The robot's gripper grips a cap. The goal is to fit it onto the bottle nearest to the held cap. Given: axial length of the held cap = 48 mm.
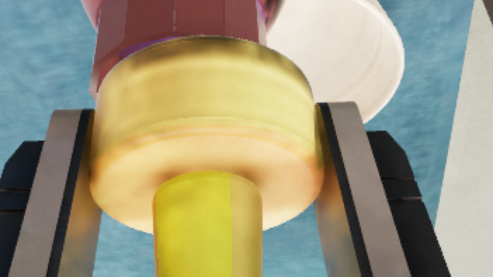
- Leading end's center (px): [205, 100]
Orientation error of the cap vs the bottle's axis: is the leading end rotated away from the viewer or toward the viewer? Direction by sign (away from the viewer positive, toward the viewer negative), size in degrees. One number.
+1
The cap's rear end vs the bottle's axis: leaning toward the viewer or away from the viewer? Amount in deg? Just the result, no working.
Toward, 1°
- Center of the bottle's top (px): [179, 90]
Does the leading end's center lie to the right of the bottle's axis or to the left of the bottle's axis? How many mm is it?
Right, 5 mm
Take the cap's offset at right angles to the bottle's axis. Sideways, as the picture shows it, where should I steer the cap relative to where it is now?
Further left
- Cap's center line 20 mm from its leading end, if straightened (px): [206, 198]
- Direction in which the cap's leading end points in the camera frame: [-0.04, -0.74, 0.67]
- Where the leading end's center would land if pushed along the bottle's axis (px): [205, 89]
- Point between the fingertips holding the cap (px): [206, 161]
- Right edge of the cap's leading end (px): [310, 99]
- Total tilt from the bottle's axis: 1°
